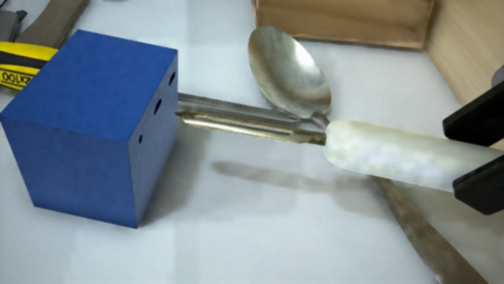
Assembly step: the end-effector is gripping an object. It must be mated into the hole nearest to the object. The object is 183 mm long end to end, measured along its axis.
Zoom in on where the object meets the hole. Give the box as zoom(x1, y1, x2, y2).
zoom(130, 60, 230, 160)
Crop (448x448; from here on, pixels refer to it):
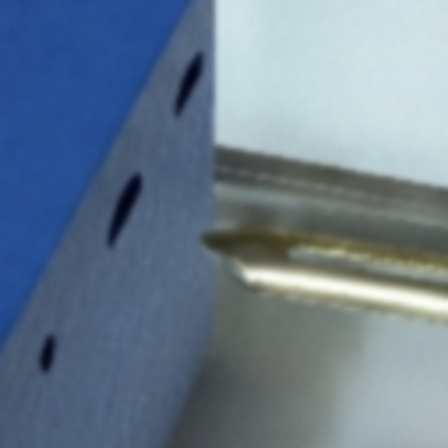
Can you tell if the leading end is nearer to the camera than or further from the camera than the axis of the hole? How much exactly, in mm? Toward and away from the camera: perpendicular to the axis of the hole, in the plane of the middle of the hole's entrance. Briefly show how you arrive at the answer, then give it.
Leading end at [199, 238], hole at [124, 205]
Gap along the axis ≈ 7.7 mm
Pushed straight in, it lands at [126, 222]
Its miss has a component of 5.9 px further from the camera
Scale that way ≈ 2.55 px/mm
Offset = 5.9 / 2.55 = 2.3 mm
=> Further, 2.3 mm
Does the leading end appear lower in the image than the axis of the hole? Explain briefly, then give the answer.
Leading end at [199, 238], hole at [124, 205]
Gap along the axis ≈ 7.7 mm
Pushed straight in, it lands at [126, 222]
Its miss has a component of 16.0 px toward the bottom of the picture
Scale that way ≈ 9.77 px/mm
Offset = 16.0 / 9.77 = 1.6 mm
=> Yes
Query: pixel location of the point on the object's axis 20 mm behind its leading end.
[389, 276]
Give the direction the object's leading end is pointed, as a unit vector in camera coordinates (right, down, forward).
[-0.98, -0.20, 0.03]
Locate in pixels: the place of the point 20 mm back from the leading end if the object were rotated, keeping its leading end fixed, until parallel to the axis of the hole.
[389, 277]
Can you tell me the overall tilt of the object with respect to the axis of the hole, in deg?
0 degrees
